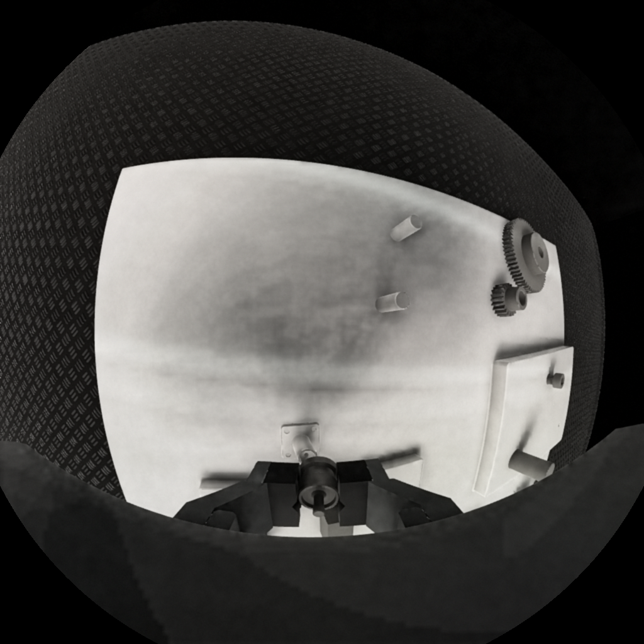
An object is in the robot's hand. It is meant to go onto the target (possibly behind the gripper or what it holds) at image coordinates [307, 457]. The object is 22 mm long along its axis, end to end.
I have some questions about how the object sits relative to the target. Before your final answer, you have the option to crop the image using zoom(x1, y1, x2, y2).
zoom(260, 430, 370, 540)
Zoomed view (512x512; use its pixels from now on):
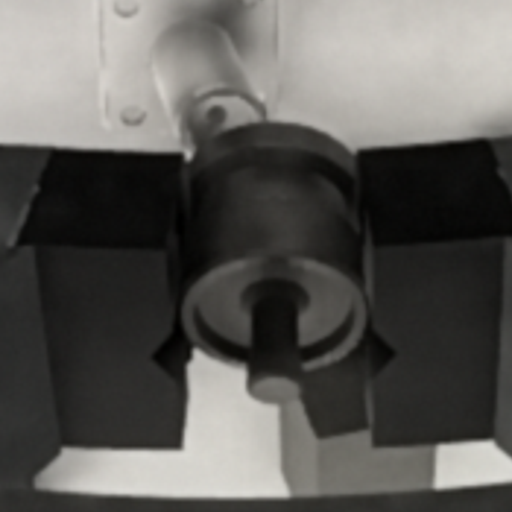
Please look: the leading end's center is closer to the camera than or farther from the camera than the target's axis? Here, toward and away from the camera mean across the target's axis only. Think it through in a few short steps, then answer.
Leading end at [273, 187], target at [221, 126]
Gap along the axis ≈ 11.1 mm
Pushed straight on, it lands at [243, 125]
Its miss has a component of 7.4 px farther from the camera
Scale that way ≈ 9.44 px/mm
Offset = 7.4 / 9.44 = 0.8 mm
Answer: Farther
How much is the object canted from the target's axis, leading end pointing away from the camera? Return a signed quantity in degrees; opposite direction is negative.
-3
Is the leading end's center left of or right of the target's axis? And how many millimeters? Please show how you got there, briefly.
Leading end at [273, 187], target at [221, 126]
Gap along the axis ≈ 11.1 mm
Pushed straight on, it lands at [243, 125]
Its miss has a component of 19.5 px right
Scale that way ≈ 11.32 px/mm
Offset = 19.5 / 11.32 = 1.7 mm
Answer: Right, 1.7 mm
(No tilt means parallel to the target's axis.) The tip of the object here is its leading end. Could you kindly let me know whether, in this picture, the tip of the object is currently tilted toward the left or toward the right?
The tip is tilted toward the right.
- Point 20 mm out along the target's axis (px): [277, 248]
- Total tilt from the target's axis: 16°
